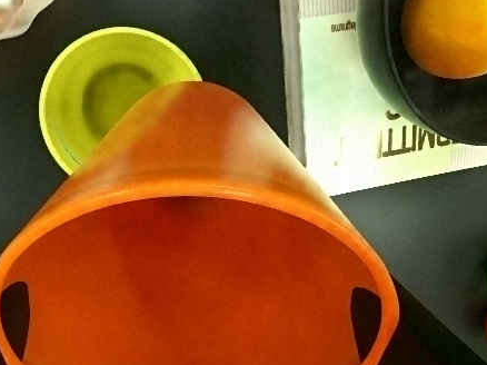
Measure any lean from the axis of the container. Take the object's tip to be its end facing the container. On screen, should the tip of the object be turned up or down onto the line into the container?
down
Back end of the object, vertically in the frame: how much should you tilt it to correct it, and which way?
18°, up
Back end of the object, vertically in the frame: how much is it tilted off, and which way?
18°, down
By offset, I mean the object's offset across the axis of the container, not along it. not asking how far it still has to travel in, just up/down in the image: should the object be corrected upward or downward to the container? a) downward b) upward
b
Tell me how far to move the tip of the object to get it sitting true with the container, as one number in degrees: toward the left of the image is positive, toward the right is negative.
11°
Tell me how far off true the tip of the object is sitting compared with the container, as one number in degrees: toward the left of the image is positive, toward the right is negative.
-11°
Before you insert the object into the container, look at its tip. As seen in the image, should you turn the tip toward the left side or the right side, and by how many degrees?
The left side, 11 degrees
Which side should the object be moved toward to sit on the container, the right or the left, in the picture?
left
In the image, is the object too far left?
No
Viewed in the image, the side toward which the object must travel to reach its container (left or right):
Left
